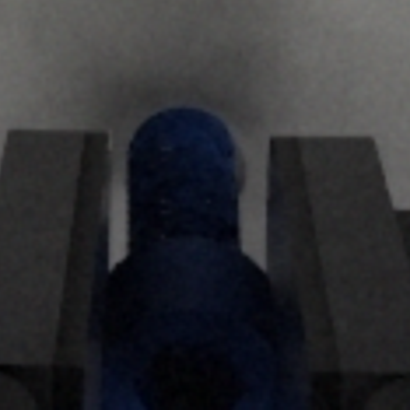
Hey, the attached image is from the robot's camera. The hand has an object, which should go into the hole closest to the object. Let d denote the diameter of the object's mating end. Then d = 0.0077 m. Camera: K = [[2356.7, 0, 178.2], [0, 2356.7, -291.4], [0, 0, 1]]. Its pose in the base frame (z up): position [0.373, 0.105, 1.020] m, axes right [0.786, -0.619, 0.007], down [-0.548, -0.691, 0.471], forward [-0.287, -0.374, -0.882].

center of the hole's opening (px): (183, 174)
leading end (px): (181, 150)
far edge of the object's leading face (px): (181, 196)
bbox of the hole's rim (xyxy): [123, 126, 244, 222]
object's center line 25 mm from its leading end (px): (188, 372)
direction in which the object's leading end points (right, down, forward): [-0.02, -0.39, 0.92]
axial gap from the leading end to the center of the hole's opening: 0.001 m
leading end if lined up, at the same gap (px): (183, 184)
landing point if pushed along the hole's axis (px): (180, 140)
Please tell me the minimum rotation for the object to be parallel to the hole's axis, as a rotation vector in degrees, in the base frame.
[4, -4, 0]
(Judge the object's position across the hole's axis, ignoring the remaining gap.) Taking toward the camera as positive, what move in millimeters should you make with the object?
-3 mm
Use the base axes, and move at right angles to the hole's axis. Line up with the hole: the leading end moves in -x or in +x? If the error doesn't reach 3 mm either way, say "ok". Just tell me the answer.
ok
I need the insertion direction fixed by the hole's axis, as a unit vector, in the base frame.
[0.00, 0.00, -1.00]
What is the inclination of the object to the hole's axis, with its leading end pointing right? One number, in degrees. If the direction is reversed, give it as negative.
-1
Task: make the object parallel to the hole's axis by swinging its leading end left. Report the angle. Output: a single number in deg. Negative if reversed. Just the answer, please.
-1
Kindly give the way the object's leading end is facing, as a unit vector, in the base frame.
[-0.06, -0.06, -1.00]
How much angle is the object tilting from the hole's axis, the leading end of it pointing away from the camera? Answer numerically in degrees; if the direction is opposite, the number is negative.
+5
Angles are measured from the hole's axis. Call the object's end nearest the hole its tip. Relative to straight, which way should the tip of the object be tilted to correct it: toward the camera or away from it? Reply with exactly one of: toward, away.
toward
